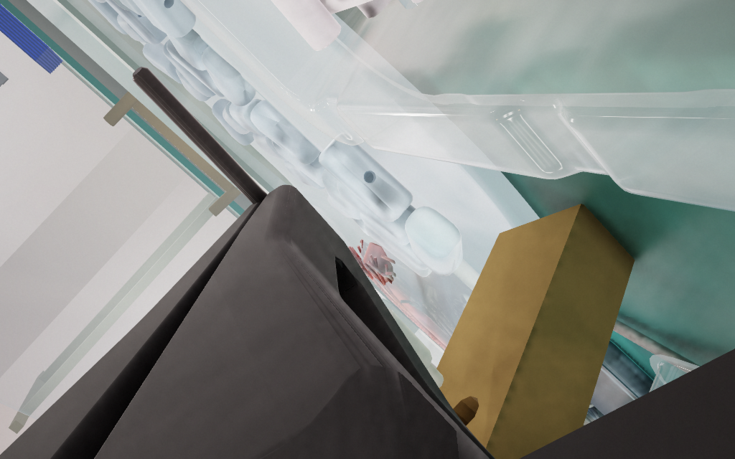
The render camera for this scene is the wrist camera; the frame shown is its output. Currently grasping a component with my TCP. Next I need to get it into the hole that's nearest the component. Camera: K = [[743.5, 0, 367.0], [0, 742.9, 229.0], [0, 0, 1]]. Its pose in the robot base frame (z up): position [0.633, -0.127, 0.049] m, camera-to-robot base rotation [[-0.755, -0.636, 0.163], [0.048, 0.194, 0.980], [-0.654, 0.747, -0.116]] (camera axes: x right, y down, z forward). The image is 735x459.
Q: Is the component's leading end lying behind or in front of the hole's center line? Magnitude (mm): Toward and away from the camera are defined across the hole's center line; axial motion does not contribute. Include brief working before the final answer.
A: Leading end at (436, 383), hole at (463, 412)
Gap along the axis ≈ 6.7 mm
Pushed straight in, it lands at (462, 406)
Its miss has a component of 5.0 px away from the viewer
Scale that way ≈ 3.14 px/mm
Offset = 5.0 / 3.14 = 1.6 mm
Final answer: 1.6 mm behind
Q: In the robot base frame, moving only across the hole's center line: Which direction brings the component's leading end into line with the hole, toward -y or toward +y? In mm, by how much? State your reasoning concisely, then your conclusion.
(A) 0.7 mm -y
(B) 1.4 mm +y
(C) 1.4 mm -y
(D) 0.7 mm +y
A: Move toward the bottom of the picture ≈ 0.8 mm, along [0.01, 0.02, 1.00]
Move away from the viewer ≈ -1.6 mm, along [0.45, 0.89, -0.02]
y: 0.8 × 0.02 + -1.6 × 0.89 = -1.4 mm
Final answer: C
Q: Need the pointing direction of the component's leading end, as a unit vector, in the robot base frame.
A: [-0.72, 0.70, 0.05]
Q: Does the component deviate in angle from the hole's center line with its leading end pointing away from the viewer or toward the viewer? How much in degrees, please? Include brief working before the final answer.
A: If it were straight, the component would be seen about 61° from end-on
It's seen about 44° from end-on
Its tail end leans 61 - 44 = 17° toward the viewer, so its leading end points away from the viewer
Final answer: 17° away
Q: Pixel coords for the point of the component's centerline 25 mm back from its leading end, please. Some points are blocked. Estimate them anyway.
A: (356, 299)
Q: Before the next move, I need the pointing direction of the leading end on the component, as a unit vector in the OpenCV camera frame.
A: [0.54, 0.63, 0.56]
